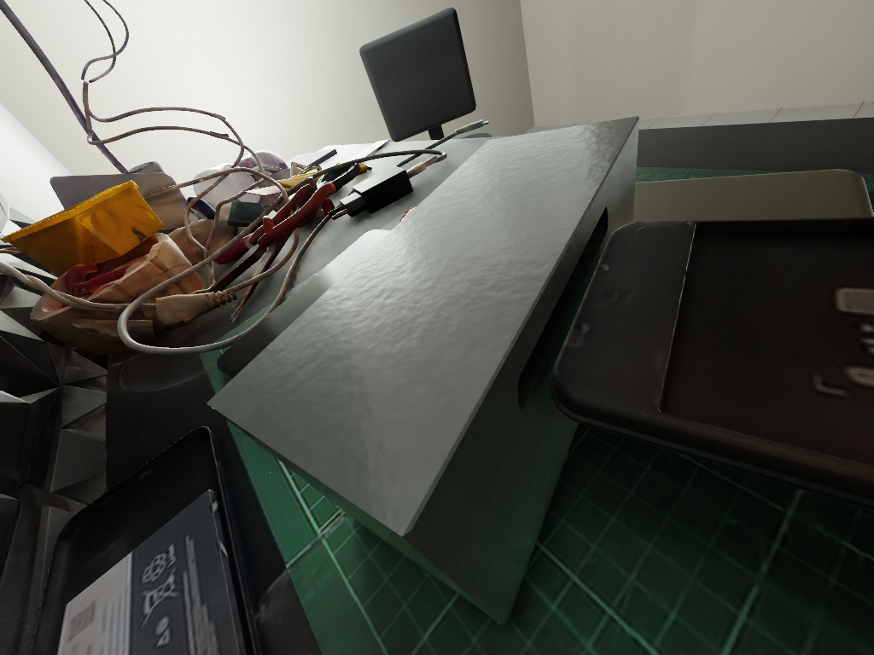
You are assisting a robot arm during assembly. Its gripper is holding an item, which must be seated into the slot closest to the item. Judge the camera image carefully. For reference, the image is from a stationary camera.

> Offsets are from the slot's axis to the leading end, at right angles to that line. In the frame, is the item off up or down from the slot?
down
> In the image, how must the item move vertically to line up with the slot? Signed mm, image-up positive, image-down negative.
+2.4 mm
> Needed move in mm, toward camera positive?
4.6 mm
